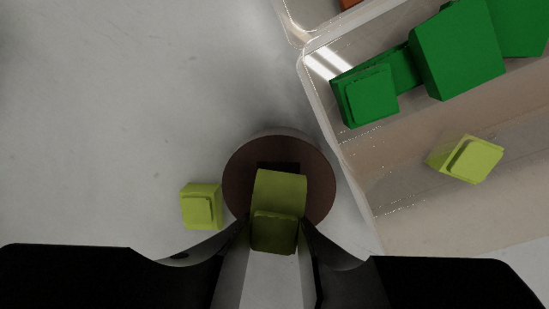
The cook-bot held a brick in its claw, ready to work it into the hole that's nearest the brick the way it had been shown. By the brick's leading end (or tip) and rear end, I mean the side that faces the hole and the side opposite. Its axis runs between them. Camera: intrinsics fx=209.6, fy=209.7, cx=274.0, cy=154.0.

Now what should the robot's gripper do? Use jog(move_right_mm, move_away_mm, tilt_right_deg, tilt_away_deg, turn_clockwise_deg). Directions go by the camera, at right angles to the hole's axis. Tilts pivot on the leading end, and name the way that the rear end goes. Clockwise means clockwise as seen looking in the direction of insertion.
jog(-0.2, 0.8, -1, 1, -7)
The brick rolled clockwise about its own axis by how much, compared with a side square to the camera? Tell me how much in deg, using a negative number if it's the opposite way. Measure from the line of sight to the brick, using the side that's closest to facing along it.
4
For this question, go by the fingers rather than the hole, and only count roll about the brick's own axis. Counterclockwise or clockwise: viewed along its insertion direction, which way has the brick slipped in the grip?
It has slipped clockwise in the grip.
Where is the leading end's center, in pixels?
(277, 203)
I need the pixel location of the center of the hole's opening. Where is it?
(277, 190)
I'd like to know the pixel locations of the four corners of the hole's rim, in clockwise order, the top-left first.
(256, 161), (300, 162), (297, 218), (257, 216)
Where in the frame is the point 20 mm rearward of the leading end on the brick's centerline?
(275, 220)
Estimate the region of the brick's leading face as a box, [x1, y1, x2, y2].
[250, 168, 306, 235]
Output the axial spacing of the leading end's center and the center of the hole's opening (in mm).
18.6 mm
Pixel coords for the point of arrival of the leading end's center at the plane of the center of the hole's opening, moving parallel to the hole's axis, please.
(278, 190)
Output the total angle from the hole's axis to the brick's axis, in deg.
2°
